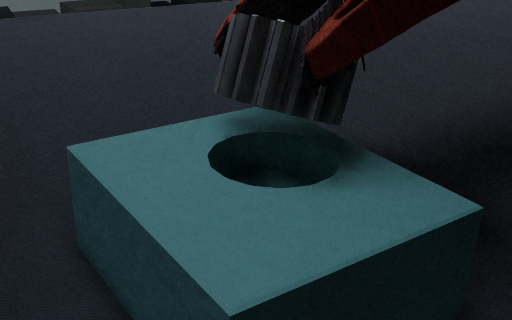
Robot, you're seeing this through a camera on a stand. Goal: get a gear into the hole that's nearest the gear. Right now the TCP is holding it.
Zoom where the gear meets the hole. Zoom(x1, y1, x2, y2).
zoom(140, 0, 420, 280)
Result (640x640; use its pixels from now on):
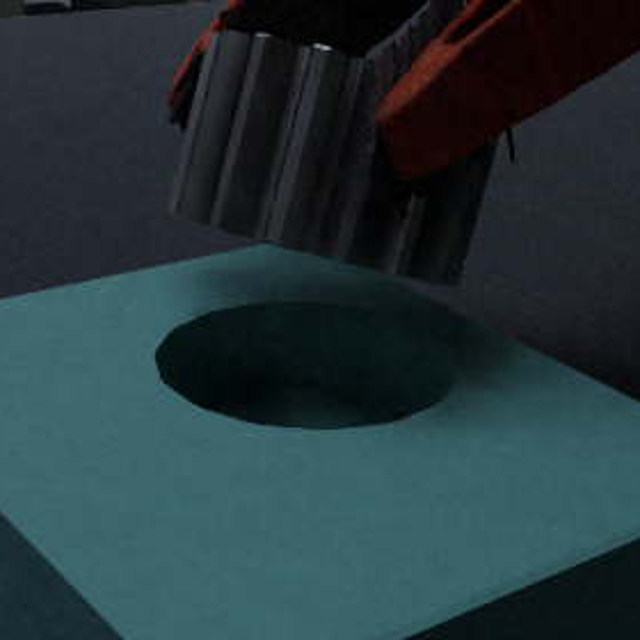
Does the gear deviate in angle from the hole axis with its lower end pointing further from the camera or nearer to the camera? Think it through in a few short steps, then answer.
If it were straight, the gear would be seen about 70° from end-on
It's seen about 88° from end-on
Its top leans 88 - 70 = 18° further from the camera, so its lower end points nearer to the camera
Answer: Nearer
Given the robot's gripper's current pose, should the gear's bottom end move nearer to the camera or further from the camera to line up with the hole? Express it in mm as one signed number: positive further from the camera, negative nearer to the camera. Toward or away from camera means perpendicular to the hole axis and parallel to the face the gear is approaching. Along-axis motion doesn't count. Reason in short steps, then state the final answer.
Lower end at [312, 249], hole at [306, 359]
Gap along the axis ≈ 14.2 mm
Pushed straight in, it lands at [307, 341]
Its miss has a component of 17.7 px further from the camera
Scale that way ≈ 2.85 px/mm
Offset = 17.7 / 2.85 = 6.2 mm
Answer: -6.2
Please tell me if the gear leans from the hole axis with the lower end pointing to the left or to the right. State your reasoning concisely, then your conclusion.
Lower end at [312, 249]
20 mm back along its center line: [348, 110]
If it were straight, that would be at [318, 110]
The difference has a component of 29.9 px to the right
At about 7.28 px/mm, that's 29.9 / 7.28 = 4.1 mm
Its top leans asin(4.1 / 20) = 12° that way, so its lower end points to the left
Answer: Left
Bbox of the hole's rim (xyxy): [156, 302, 458, 429]
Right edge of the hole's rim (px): [459, 366]
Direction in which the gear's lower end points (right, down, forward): [-0.25, 0.96, 0.13]
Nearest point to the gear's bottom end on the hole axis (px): [311, 264]
